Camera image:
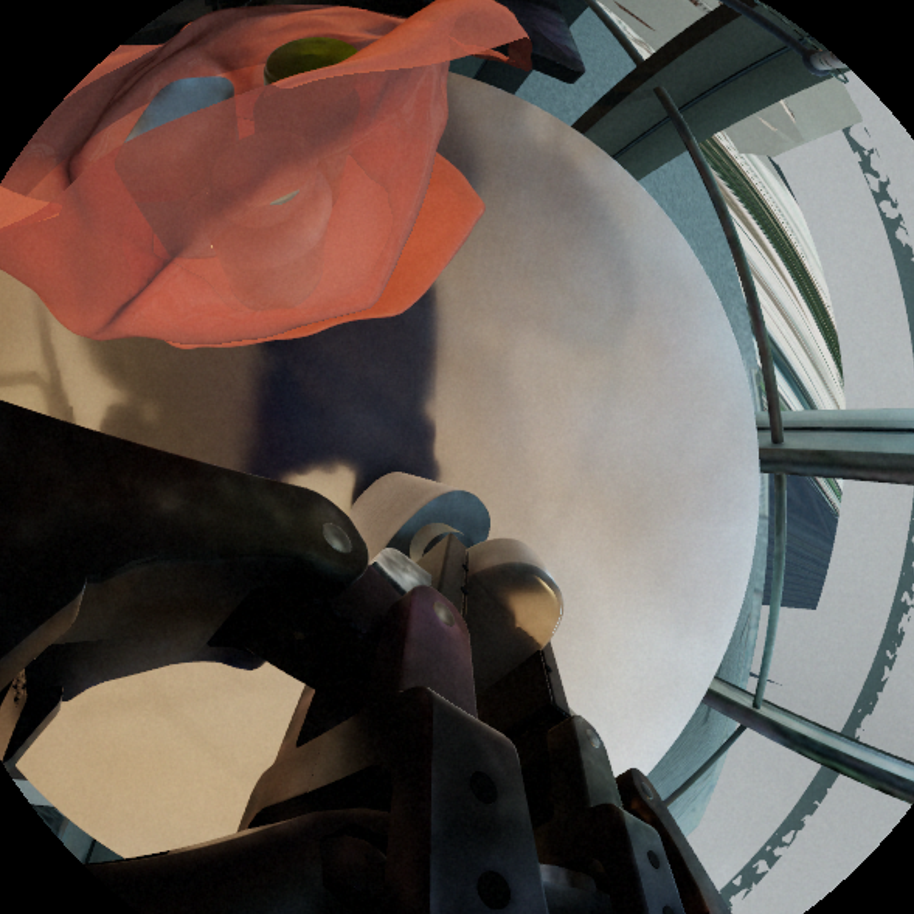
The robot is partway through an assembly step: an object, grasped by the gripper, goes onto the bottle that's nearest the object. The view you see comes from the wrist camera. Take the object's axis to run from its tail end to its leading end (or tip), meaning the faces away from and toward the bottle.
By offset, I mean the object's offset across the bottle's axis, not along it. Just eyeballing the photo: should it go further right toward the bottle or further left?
It should go further left.
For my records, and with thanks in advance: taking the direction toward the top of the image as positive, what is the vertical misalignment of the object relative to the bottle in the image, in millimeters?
-9.1 mm
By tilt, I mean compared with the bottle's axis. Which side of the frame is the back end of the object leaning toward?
Left
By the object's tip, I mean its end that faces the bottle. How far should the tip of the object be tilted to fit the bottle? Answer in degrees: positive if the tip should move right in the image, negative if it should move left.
-22°
